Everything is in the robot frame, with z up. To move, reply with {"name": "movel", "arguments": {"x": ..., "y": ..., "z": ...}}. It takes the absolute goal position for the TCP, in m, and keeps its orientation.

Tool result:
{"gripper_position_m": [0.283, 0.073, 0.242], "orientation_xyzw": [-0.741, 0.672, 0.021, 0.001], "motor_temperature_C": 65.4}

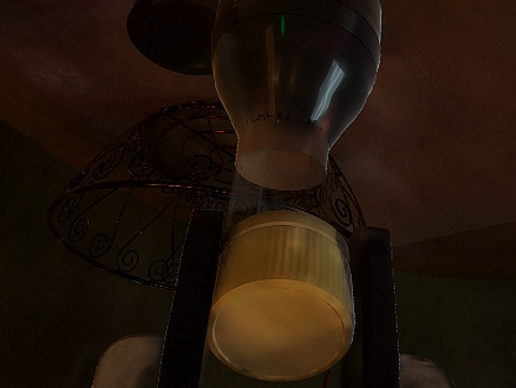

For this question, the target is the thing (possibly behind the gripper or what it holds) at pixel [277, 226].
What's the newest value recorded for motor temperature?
65.4 C
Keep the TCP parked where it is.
{"name": "movel", "arguments": {"x": 0.283, "y": 0.073, "z": 0.242}}
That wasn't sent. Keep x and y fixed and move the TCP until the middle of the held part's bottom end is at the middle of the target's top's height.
{"name": "movel", "arguments": {"x": 0.283, "y": 0.073, "z": 0.233}}
